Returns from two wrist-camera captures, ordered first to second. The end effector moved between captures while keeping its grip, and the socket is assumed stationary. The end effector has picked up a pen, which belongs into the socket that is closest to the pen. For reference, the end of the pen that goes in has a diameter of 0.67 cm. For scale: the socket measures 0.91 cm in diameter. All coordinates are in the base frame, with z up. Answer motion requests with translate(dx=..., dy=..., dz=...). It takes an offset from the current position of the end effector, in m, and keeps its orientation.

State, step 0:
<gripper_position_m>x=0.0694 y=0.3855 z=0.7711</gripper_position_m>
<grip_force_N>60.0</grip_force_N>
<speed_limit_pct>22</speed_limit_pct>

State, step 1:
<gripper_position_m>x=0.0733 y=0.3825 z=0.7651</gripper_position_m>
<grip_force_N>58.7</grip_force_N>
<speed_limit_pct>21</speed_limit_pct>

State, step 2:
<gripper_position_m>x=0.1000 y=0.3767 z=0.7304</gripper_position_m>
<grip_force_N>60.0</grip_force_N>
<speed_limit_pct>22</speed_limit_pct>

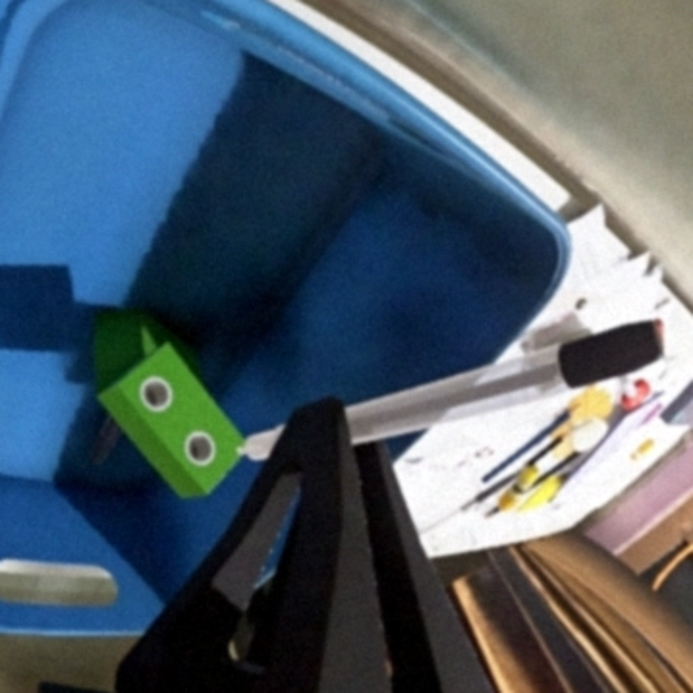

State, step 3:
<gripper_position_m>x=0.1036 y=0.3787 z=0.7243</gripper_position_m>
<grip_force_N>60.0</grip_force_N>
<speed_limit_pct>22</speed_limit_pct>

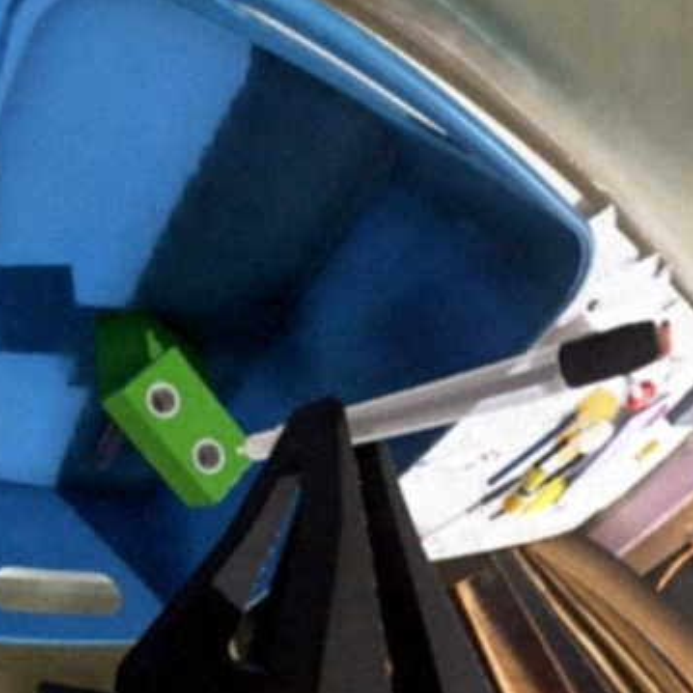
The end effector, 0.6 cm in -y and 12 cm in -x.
translate(dx=-0.1200, dy=-0.0060, dz=0.0000)
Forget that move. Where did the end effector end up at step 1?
x=0.0733 y=0.3825 z=0.7651
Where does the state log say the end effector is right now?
x=0.1036 y=0.3787 z=0.7243
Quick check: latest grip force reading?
60.0 N
